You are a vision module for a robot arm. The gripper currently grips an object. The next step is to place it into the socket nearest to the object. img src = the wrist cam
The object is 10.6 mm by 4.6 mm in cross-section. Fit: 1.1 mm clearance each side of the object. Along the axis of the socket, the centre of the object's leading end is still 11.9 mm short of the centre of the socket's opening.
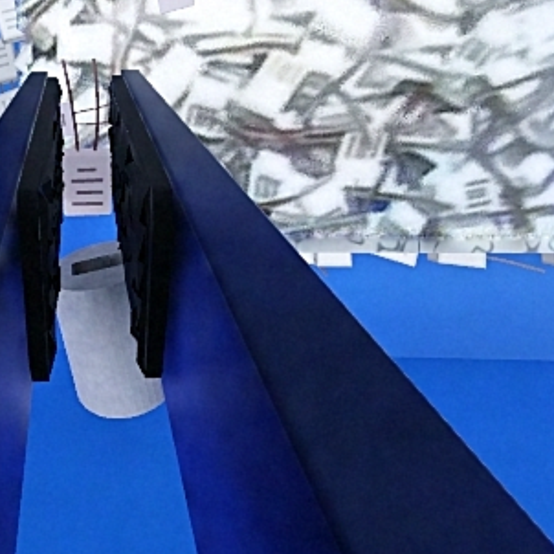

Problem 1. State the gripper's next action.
Swing the object's tail end 11° to the left and 14° further from the camera, pivoting on its leading end. Move the object 2 mm nearer to the camera. Then slide it straight in.
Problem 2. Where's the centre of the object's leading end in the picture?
(87, 210)
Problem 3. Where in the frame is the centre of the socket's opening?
(99, 263)
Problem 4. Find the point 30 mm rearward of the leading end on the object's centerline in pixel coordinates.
(85, 80)
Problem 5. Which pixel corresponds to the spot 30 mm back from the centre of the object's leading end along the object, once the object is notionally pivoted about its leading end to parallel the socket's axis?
(55, 80)
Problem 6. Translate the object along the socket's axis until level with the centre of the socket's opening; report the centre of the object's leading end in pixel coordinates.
(99, 259)
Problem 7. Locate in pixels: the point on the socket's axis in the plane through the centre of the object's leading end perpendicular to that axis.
(87, 213)
